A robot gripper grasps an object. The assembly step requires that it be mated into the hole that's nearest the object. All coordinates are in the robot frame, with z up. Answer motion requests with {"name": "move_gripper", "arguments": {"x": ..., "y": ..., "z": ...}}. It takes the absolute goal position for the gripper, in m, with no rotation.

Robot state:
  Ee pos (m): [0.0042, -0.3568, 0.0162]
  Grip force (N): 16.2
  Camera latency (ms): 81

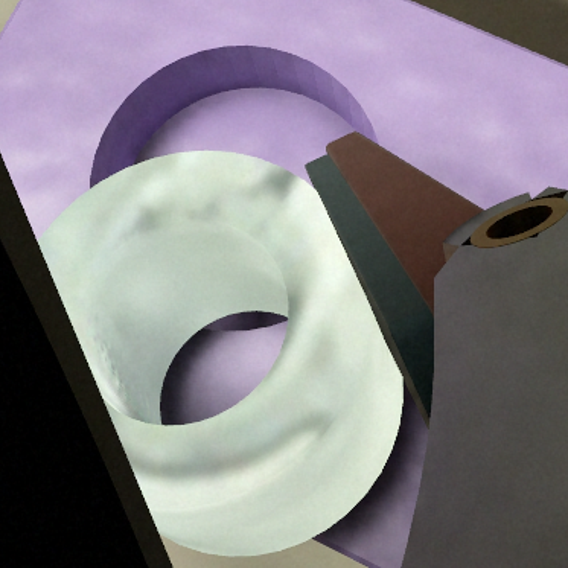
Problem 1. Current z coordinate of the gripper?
0.0162 m
